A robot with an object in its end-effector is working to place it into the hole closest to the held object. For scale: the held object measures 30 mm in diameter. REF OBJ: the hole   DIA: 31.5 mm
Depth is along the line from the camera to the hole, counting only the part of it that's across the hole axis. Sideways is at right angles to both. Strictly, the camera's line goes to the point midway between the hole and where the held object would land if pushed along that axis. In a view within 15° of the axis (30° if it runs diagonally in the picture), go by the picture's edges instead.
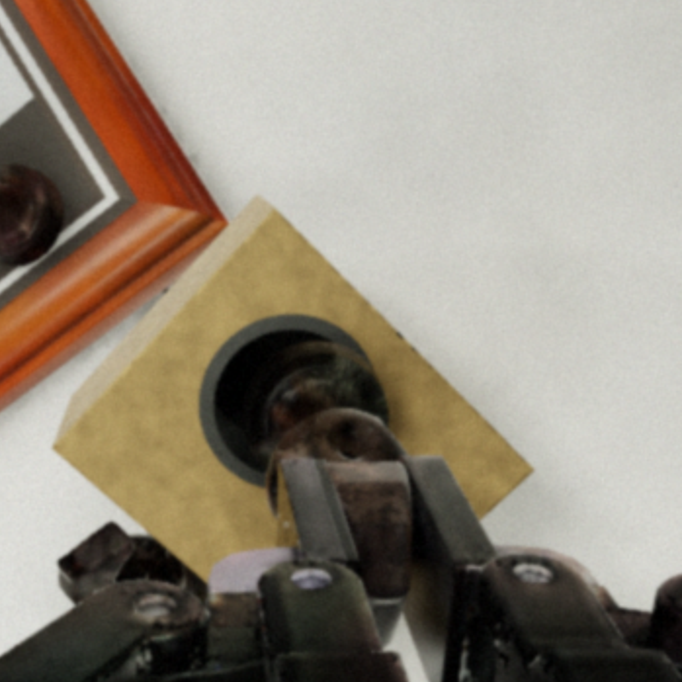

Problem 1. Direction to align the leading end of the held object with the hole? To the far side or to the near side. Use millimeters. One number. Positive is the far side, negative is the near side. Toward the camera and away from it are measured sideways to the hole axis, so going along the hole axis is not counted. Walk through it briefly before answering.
Leading end at (313, 411), hole at (288, 404)
Gap along the axis ≈ 0.6 mm
Pushed straight in, it lands at (312, 411)
Its miss has a component of 16.0 px to the far side
Scale that way ≈ 4.61 px/mm
Offset = 16.0 / 4.61 = 3.5 mm
Answer: -3.5

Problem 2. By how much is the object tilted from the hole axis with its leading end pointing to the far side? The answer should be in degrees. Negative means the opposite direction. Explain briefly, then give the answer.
Leading end at (313, 411)
50 mm back along its center line: (351, 485)
If it were straight, that would be at (349, 484)
The difference has a component of 1.7 px to the far side
At about 5.64 px/mm, that's 1.7 / 5.64 = 0.3 mm
Its back end leans asin(0.3 / 50) = 0° that way
Answer: 0

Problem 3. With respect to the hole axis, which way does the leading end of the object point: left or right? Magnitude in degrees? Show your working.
Leading end at (313, 411)
50 mm back along its center line: (351, 485)
If it were straight, that would be at (349, 484)
The difference has a component of 1.9 px right
At about 6.07 px/mm, that's 1.9 / 6.07 = 0.3 mm
Its back end leans asin(0.3 / 50) = 0° that way
Answer: 0°

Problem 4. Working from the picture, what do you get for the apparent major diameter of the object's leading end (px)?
145

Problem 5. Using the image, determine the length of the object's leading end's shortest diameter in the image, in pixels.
137

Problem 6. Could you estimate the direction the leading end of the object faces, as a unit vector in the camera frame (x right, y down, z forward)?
[-0.02, -0.35, 0.94]

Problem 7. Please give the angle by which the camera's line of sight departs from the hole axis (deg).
15

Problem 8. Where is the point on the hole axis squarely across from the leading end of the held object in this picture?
(289, 405)
